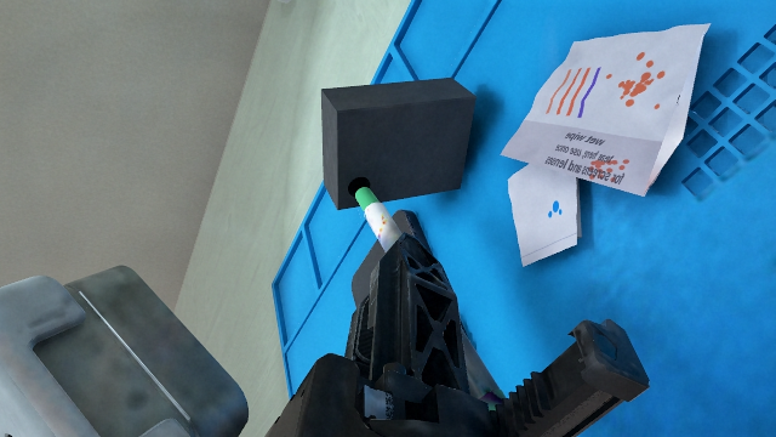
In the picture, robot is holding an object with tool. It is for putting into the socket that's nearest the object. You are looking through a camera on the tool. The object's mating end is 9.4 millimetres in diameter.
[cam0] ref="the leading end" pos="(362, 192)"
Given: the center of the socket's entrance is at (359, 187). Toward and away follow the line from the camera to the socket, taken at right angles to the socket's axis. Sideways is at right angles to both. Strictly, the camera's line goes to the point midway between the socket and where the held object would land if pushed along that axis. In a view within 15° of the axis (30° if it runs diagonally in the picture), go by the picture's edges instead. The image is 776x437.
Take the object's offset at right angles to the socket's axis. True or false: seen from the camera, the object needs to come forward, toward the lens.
False
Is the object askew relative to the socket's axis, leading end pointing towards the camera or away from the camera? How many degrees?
10 deg towards
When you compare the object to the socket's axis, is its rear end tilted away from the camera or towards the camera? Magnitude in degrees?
10 deg away
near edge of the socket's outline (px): (354, 178)
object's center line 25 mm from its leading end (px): (386, 232)
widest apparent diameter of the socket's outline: 24 px
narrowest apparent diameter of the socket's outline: 19 px
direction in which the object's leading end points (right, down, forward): [-0.42, -0.67, 0.61]
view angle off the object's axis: 48 deg
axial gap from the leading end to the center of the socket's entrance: 9.1 mm
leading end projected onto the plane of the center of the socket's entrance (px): (355, 181)
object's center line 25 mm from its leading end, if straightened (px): (383, 226)
